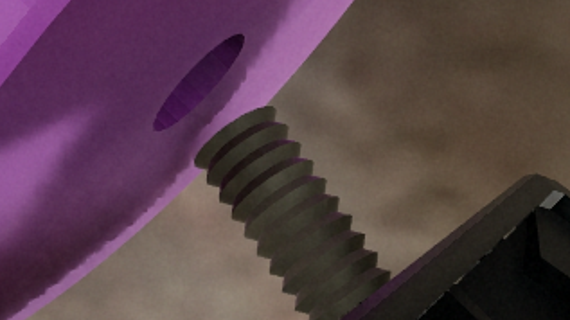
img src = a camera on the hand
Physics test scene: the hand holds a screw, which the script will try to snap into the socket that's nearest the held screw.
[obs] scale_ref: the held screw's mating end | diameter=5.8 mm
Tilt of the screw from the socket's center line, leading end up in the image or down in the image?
Up
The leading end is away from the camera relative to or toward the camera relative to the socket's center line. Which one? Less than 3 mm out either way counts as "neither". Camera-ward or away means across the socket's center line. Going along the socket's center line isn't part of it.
Away
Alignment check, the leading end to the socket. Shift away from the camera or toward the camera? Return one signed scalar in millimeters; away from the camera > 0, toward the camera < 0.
-6.7
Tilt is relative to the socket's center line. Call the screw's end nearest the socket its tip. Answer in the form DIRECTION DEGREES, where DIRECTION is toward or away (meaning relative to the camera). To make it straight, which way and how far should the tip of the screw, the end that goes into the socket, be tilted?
toward 9
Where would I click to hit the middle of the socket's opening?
[199, 83]
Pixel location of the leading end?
[227, 126]
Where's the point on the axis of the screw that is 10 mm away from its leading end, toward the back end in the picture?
[324, 265]
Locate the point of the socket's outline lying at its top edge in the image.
[244, 35]
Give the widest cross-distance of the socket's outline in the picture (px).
130
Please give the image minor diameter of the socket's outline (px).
29
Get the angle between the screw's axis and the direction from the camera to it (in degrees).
72
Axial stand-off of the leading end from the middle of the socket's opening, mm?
1.5 mm
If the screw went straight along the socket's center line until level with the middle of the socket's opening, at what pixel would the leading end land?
[210, 109]
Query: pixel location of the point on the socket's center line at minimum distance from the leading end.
[219, 103]
